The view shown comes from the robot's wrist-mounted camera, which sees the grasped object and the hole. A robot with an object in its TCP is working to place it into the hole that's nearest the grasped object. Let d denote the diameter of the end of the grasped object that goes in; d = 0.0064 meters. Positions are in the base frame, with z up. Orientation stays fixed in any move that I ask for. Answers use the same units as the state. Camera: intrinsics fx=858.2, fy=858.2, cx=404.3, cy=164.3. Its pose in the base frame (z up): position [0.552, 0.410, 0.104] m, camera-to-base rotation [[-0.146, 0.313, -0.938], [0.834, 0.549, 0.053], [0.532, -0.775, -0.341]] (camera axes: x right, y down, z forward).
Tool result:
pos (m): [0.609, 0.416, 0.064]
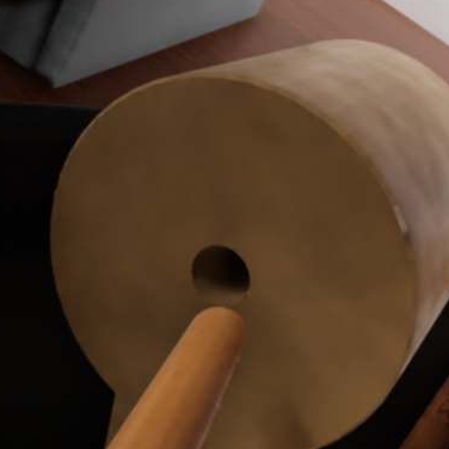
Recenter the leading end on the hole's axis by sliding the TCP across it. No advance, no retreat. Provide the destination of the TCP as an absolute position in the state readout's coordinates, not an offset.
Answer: [0.608, 0.411, 0.061]
